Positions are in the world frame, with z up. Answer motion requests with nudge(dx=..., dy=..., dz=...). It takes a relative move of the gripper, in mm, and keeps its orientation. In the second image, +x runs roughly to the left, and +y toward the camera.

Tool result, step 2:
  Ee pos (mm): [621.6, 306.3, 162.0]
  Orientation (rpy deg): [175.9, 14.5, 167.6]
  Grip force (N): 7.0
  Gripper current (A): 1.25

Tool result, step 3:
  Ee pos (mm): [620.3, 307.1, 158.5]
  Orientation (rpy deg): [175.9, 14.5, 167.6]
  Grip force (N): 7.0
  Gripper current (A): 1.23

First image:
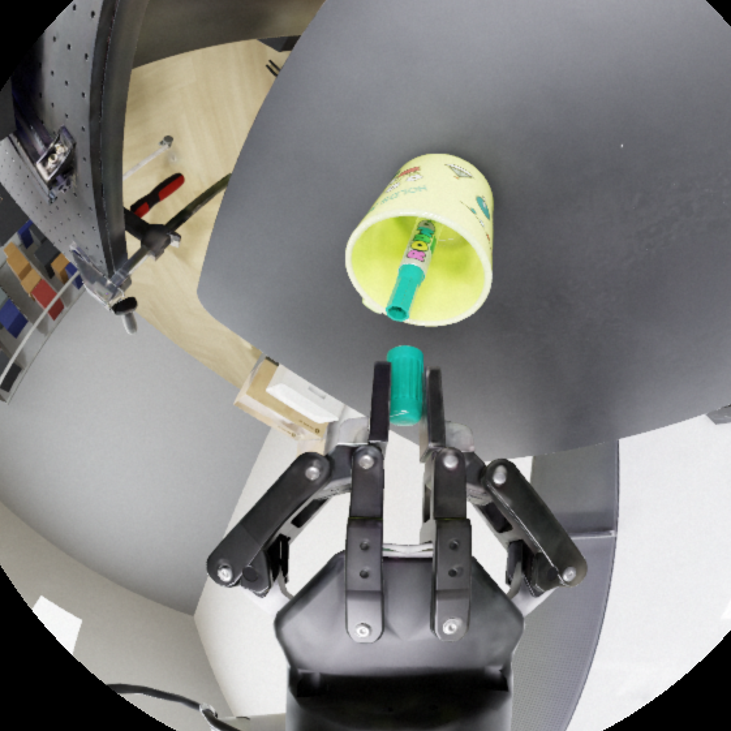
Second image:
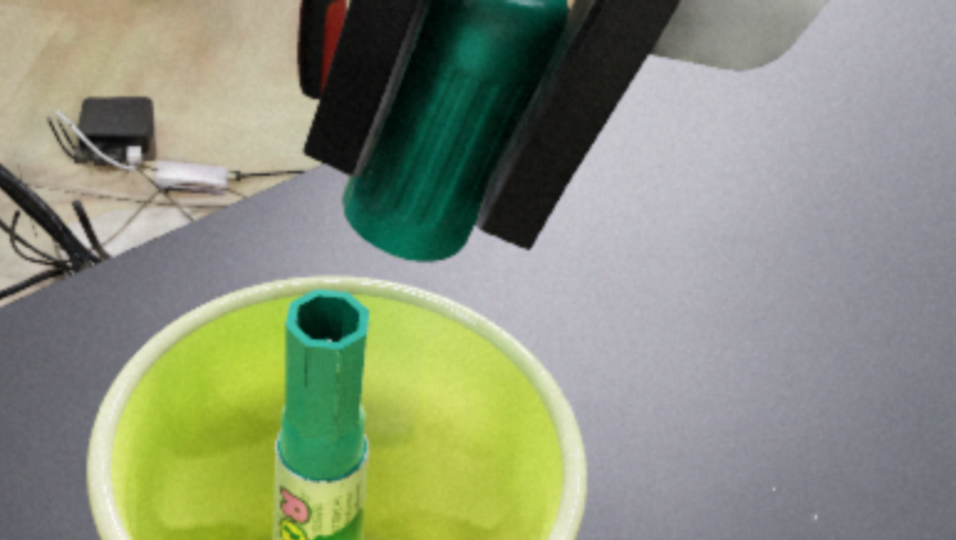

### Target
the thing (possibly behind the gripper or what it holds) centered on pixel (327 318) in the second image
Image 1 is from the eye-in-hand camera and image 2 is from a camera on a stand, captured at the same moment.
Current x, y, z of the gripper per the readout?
[620.3, 307.1, 158.5]
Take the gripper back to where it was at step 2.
nudge(dx=1.3, dy=-0.8, dz=3.5)
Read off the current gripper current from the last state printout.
1.23 A
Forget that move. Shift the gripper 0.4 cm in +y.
nudge(dx=0.0, dy=4.0, dz=0.0)
